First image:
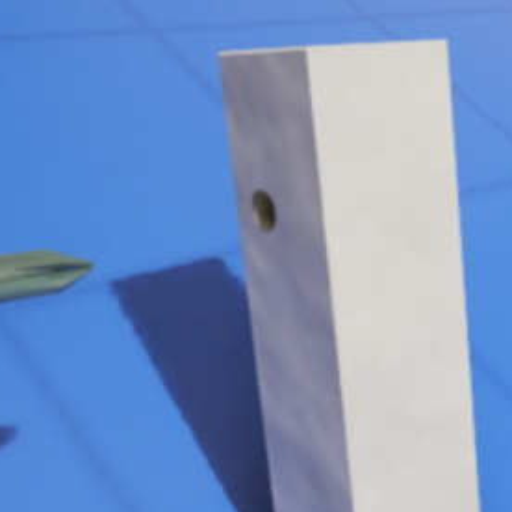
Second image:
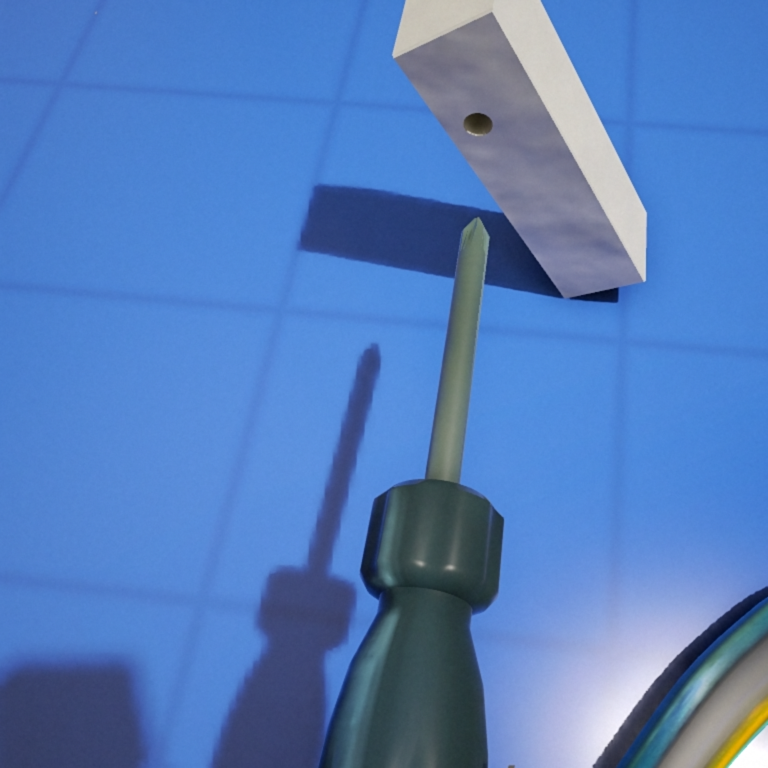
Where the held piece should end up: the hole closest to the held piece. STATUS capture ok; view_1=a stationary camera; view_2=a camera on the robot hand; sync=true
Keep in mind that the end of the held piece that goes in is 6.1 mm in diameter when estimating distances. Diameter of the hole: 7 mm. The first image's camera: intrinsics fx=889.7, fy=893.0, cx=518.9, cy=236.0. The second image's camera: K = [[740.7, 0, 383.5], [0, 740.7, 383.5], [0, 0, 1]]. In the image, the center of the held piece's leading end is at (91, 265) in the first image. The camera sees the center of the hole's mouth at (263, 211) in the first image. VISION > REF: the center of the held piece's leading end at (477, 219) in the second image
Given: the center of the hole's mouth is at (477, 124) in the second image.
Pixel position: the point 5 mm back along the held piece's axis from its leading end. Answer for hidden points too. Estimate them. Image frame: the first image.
(53, 271)
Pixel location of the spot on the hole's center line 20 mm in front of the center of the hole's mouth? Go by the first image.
(139, 235)
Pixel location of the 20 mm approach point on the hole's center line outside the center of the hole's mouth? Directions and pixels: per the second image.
(467, 188)
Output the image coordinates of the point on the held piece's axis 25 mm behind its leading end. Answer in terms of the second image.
(466, 306)
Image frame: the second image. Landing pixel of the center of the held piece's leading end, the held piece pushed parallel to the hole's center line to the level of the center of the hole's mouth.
(490, 128)
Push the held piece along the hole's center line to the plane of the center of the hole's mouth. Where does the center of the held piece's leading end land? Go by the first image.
(272, 227)
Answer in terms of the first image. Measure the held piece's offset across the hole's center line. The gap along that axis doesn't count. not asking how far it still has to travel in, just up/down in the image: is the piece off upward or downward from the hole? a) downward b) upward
a
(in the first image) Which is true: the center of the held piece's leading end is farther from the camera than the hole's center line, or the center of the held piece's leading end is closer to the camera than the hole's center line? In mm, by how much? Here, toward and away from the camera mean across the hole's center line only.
1.8 mm closer
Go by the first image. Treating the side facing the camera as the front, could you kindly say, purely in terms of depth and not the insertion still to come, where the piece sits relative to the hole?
In front of it
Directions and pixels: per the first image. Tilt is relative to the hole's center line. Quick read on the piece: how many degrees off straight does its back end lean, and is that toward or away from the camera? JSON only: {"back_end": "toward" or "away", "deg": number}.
{"back_end": "toward", "deg": 5}
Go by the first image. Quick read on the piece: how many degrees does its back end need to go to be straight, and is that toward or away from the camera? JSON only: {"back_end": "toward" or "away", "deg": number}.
{"back_end": "away", "deg": 5}
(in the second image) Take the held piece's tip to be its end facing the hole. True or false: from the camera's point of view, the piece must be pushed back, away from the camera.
False
